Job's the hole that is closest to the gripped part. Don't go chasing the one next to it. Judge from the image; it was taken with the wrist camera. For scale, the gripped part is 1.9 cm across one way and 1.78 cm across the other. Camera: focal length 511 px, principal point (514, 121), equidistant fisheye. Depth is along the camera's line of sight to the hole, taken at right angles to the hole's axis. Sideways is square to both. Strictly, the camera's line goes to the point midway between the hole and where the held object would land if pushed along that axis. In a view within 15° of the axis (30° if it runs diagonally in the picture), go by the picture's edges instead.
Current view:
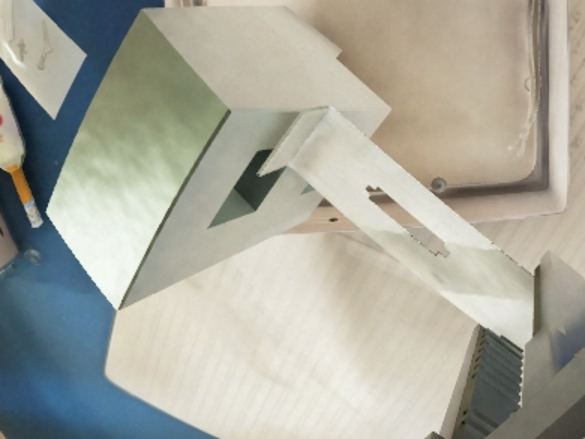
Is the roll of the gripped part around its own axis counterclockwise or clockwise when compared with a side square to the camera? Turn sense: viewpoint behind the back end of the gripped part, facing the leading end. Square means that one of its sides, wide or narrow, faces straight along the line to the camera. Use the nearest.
Counterclockwise
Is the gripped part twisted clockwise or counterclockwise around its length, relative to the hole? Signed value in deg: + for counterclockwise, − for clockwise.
1
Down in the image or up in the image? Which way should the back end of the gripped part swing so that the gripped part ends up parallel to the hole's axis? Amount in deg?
Down, 1°
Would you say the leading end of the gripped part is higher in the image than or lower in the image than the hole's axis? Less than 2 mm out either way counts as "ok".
Higher
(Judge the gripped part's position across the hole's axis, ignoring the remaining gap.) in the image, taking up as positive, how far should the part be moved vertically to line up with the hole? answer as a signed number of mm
-14.5 mm
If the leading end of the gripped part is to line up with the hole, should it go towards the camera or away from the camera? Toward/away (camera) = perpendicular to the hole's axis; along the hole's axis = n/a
Away
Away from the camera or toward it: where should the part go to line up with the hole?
Away from it
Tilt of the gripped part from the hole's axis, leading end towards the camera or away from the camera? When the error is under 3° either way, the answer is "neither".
Towards
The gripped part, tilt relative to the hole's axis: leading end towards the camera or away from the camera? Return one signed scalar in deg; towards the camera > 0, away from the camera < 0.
5
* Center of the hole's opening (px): (256, 184)
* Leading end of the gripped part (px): (294, 138)
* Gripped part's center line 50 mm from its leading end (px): (458, 278)
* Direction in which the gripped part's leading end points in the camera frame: [-0.76, -0.65, -0.06]
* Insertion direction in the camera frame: [-0.76, -0.65, 0.02]
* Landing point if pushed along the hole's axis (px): (290, 134)
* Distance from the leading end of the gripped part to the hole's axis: 15.9 mm
